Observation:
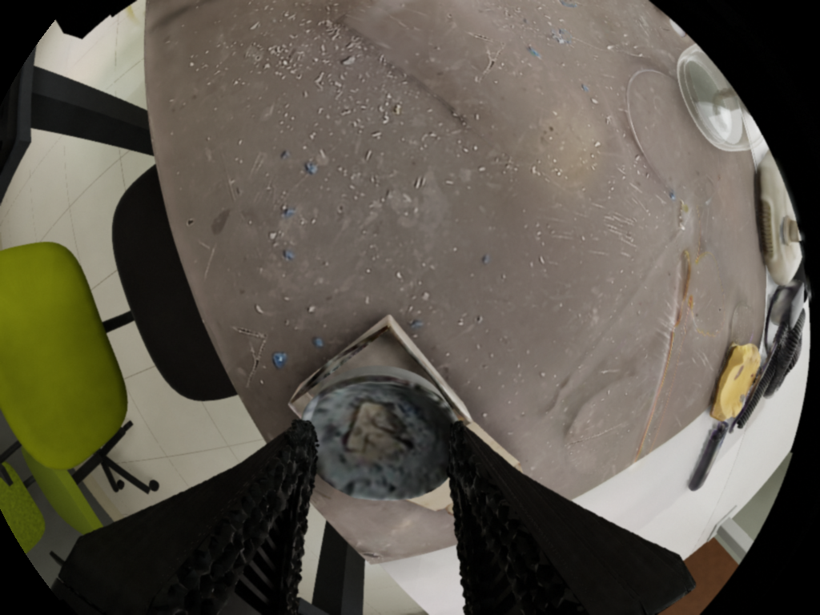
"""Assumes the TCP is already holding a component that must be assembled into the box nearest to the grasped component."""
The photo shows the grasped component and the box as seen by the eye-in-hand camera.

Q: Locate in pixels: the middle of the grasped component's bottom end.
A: (380, 427)

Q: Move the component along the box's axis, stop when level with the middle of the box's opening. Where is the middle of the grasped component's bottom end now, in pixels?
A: (381, 410)

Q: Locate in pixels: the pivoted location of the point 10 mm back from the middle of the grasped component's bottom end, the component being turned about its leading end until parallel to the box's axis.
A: (379, 444)

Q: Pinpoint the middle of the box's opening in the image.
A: (381, 417)

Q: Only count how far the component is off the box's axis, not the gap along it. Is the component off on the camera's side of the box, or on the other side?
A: the camera's side

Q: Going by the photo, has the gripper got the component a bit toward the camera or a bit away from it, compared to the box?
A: A bit toward the camera, 3 mm.

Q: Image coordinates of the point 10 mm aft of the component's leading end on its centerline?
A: (379, 444)

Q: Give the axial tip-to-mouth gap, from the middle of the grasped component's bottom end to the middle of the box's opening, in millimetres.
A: 11 mm
